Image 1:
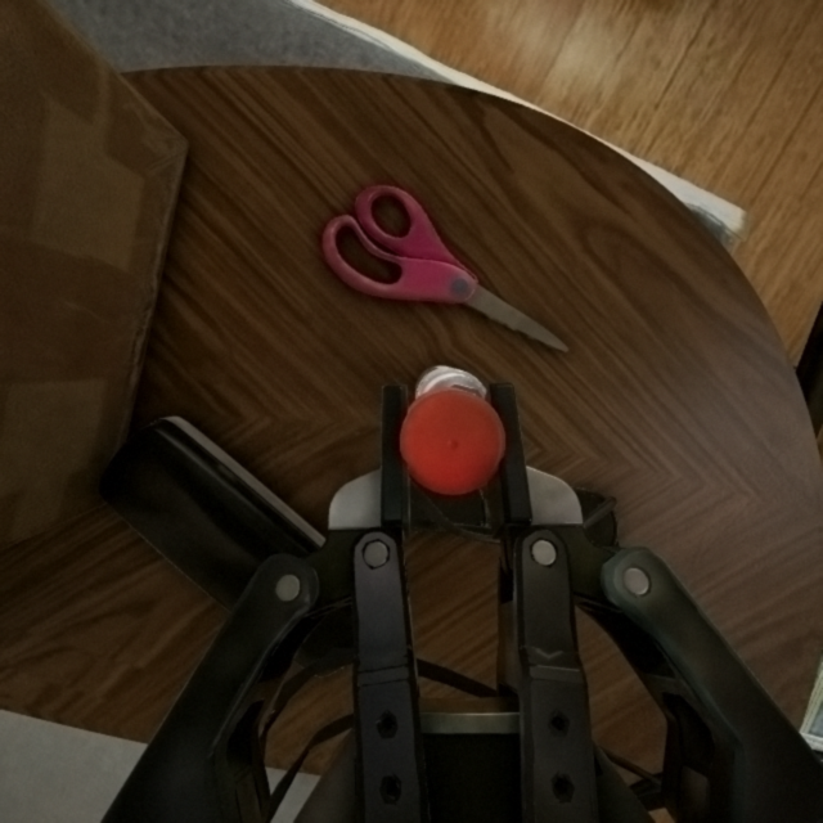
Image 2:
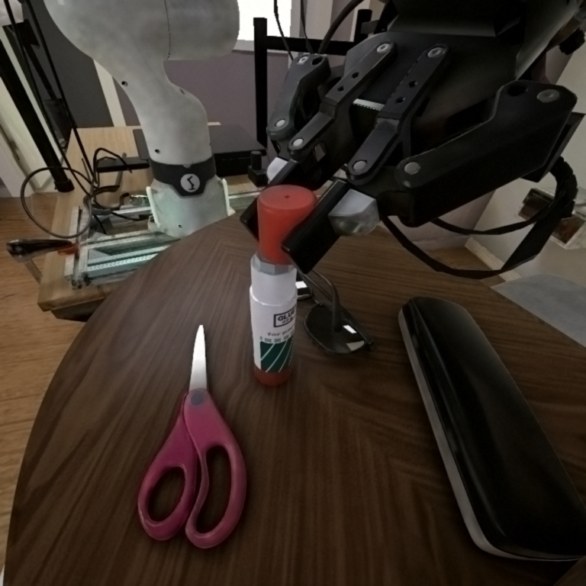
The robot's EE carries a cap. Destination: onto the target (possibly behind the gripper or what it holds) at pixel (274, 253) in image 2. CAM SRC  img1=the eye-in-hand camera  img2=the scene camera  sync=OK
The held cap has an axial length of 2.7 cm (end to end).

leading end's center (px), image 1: [446, 430]
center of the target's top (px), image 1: [459, 414]
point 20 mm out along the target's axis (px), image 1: [467, 424]
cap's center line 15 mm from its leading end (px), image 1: [449, 437]
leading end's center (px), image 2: [287, 248]
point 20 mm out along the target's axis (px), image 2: [274, 216]
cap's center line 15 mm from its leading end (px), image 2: [287, 220]
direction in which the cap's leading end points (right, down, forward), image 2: [-0.03, 0.72, 0.70]
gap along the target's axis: 3.4 mm
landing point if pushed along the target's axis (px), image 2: [286, 254]
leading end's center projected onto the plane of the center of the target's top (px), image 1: [445, 428]
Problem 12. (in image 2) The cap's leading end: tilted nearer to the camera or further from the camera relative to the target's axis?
further
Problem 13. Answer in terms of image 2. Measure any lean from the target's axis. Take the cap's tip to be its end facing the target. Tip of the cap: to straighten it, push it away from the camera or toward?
Toward
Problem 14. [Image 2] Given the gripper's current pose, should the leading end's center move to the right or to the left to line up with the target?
left
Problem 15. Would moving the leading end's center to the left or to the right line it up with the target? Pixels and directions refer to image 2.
left
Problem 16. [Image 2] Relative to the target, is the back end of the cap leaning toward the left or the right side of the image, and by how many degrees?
Toward the left side, 2 degrees
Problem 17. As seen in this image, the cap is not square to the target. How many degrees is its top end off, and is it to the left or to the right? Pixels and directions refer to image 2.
2 degrees, to the left
